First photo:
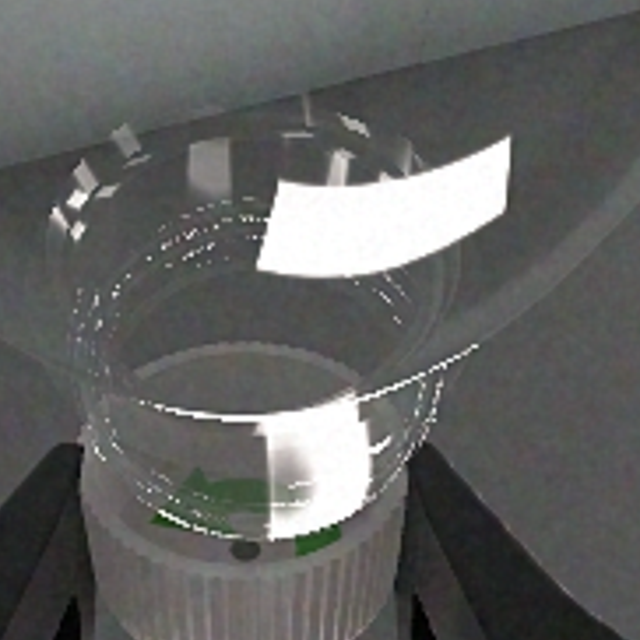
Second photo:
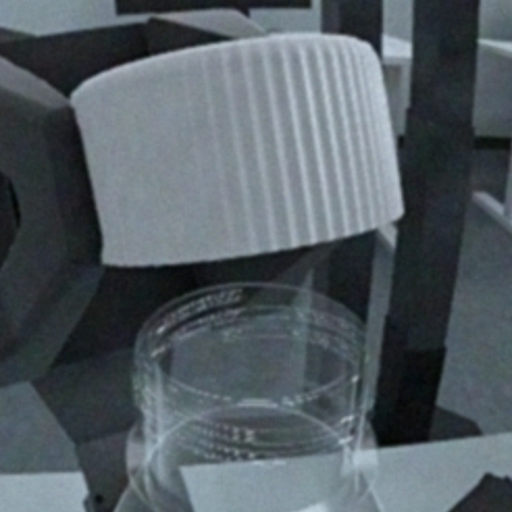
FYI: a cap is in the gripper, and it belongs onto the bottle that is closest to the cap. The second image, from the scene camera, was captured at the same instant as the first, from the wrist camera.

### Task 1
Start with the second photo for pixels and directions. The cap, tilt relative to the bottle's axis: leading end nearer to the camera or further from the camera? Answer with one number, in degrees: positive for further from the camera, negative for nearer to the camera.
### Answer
-15
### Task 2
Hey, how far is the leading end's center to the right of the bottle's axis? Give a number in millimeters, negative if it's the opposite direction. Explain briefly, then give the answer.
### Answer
Leading end at [248, 229], bottle at [254, 335]
Gap along the axis ≈ 13.9 mm
Pushed straight on, it lands at [248, 345]
Its miss has a component of 6.0 px to the left
Scale that way ≈ 8.81 px/mm
Offset = 6.0 / 8.81 = 0.7 mm
Answer: -0.7
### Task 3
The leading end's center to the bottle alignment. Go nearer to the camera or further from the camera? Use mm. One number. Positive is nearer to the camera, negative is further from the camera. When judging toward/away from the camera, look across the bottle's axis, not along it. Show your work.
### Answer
The second photo: leading end at [248, 229], bottle at [254, 335]
The first photo: leading end at [243, 449], bottle at [257, 389]
Let g be the gap along the axis, d the offset away from the second photo's camera, and s the offset to the right in the second photo
s ≈ -0.7 mm
In the second photo it looks 10.8 mm out along the axis: 0.85 g + 0.52 d = 10.8
In the first photo it looks 5.6 mm out along the axis: 0.5 g + 0.77 d - 0.39 s = 5.6
Solving: g = 14.1 mm, d = -2.2 mm
Answer: -2.2
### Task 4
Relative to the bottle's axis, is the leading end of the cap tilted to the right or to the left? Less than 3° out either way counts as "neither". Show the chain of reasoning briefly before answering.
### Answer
Leading end at [248, 229]
10 mm back along its center line: [232, 132]
If it were straight, that would be at [247, 134]
The difference has a component of 15.4 px to the left
At about 10.19 px/mm, that's 15.4 / 10.19 = 1.5 mm
Its tail end leans asin(1.5 / 10) = 9° that way, so its leading end points to the right
Answer: Right
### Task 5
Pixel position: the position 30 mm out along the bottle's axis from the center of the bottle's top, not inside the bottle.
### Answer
[253, 69]
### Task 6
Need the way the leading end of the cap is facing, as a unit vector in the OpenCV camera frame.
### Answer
[0.18, 0.95, 0.26]
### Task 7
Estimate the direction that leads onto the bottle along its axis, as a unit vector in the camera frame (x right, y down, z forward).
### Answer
[0.06, 0.85, 0.52]
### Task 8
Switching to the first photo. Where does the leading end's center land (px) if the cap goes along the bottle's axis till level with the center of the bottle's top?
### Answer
[238, 373]
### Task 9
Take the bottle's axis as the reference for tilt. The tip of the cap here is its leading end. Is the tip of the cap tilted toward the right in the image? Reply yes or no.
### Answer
yes
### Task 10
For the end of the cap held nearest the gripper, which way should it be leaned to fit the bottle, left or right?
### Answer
right
